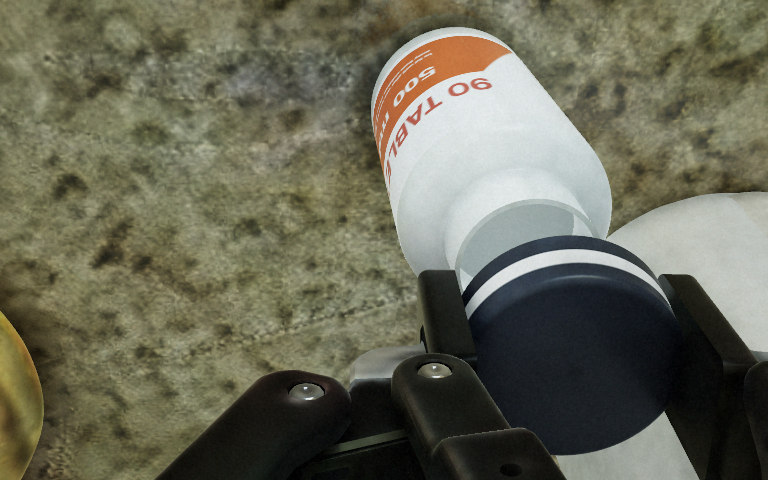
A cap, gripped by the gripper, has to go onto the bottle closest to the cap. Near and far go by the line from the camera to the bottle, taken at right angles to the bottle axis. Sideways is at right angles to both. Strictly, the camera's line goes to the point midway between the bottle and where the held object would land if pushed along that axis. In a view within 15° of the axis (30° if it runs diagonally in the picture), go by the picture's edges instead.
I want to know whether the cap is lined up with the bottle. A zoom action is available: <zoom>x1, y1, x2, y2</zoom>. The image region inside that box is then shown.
<zoom>400, 110, 720, 430</zoom>
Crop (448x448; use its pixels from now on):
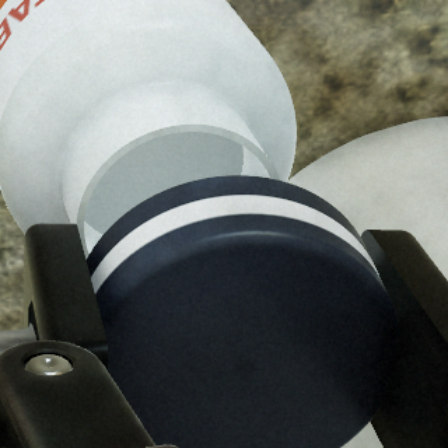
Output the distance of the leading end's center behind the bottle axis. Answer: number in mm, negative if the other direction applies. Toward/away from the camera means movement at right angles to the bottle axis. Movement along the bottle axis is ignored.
0.0
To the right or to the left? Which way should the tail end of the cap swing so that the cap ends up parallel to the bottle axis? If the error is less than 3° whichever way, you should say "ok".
Right
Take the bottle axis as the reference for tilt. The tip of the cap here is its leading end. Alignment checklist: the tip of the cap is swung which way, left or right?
right
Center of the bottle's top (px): [180, 219]
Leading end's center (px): [222, 302]
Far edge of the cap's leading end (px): [272, 405]
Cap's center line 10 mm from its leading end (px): [235, 348]
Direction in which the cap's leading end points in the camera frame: [0.00, -0.50, 0.87]
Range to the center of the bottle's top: 19.0 cm
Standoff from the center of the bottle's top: 22.9 mm
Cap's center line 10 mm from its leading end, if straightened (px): [243, 345]
